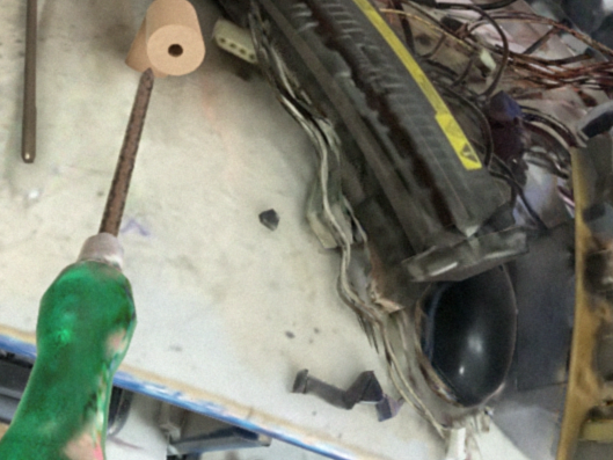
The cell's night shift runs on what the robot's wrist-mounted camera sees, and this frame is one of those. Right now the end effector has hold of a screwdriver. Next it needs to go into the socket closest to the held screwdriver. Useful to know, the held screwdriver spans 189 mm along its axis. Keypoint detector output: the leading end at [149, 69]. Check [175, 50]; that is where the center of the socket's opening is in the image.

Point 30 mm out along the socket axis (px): [178, 80]
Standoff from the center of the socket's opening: 20 mm
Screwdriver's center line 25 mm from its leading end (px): [141, 103]
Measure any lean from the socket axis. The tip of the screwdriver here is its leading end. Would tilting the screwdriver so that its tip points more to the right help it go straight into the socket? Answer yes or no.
no
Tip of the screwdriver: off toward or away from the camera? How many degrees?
Toward, 4°
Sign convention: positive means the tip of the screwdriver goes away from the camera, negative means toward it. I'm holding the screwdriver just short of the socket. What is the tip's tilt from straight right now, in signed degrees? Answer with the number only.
-4
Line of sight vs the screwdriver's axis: 28°
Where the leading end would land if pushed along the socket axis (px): [149, 50]
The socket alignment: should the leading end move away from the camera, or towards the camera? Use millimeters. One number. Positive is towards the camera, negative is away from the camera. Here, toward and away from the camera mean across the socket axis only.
0
